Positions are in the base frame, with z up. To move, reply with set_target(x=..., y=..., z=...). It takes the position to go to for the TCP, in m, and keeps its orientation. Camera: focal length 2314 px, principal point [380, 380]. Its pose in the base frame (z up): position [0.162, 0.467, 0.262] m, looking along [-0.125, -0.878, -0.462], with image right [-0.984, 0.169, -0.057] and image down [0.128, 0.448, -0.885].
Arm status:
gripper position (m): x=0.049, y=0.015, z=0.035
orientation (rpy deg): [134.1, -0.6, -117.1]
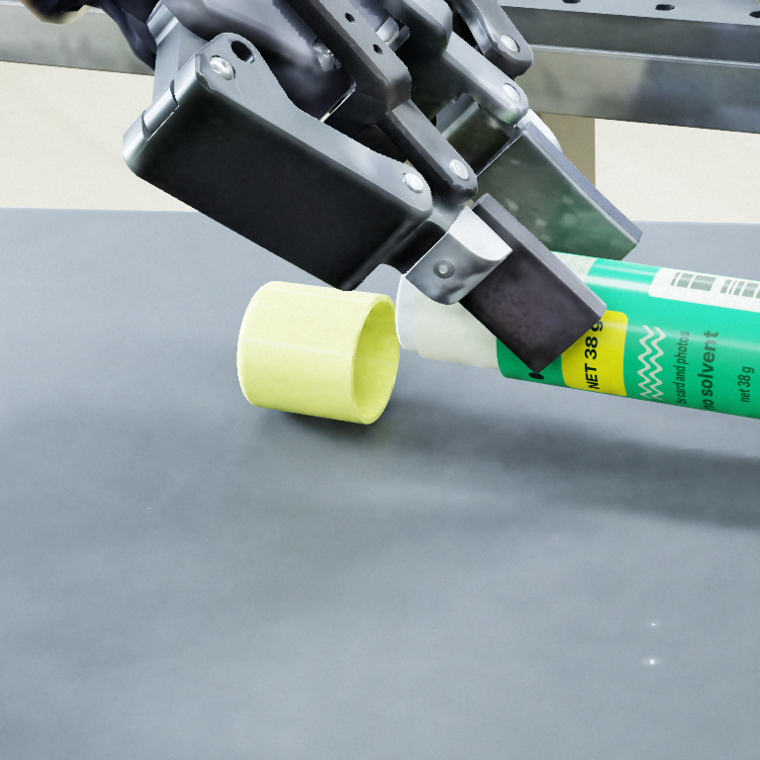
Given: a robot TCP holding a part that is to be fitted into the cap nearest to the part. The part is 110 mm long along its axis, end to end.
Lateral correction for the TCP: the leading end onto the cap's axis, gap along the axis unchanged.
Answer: set_target(x=0.050, y=0.016, z=0.018)
